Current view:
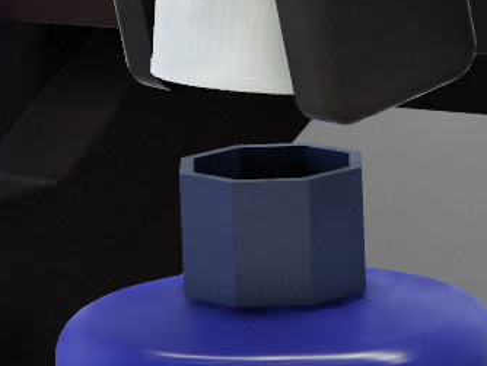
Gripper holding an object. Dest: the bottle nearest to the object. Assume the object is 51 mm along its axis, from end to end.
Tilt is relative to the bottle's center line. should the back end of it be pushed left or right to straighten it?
left
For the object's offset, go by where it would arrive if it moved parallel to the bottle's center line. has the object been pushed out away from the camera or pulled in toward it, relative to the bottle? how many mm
pulled in toward the camera, 6 mm
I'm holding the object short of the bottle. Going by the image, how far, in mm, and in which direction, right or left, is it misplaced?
1 mm, right
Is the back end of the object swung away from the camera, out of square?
Yes
